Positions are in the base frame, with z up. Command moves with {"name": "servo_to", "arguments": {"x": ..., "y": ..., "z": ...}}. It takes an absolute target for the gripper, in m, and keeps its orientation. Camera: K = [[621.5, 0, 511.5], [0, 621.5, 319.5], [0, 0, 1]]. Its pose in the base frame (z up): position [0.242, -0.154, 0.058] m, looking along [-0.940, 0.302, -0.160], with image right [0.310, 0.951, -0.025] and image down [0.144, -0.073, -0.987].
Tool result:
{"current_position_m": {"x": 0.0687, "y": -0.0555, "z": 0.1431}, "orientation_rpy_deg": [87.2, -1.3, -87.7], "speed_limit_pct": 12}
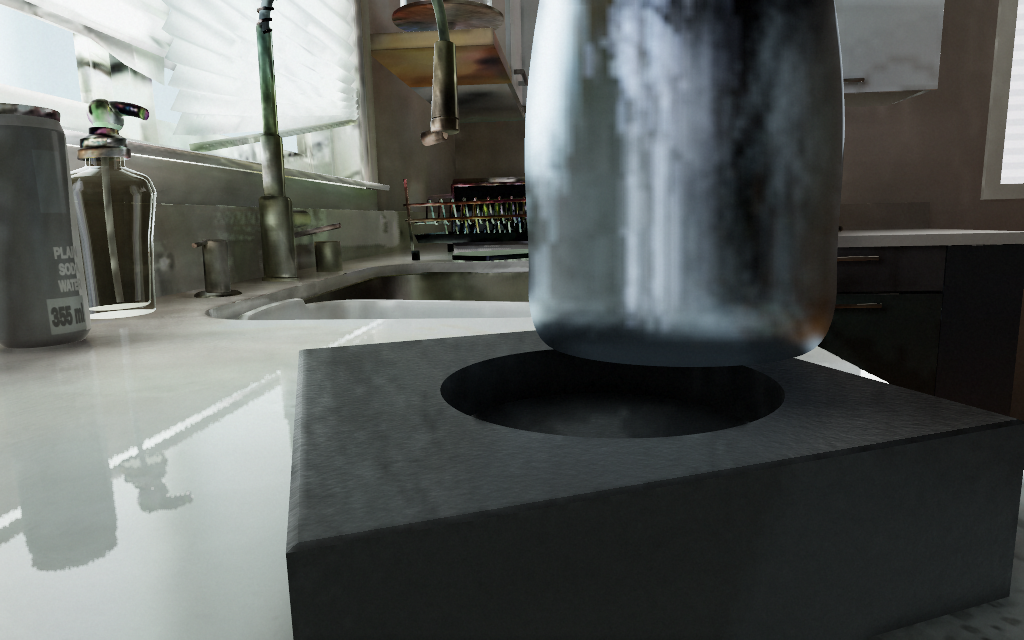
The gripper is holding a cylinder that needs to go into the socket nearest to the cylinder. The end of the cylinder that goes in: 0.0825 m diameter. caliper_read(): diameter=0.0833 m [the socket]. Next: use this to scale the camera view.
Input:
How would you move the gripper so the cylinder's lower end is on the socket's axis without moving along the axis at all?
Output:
{"name": "servo_to", "arguments": {"x": 0.0832, "y": -0.0842, "z": 0.1431}}
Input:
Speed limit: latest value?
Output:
12%
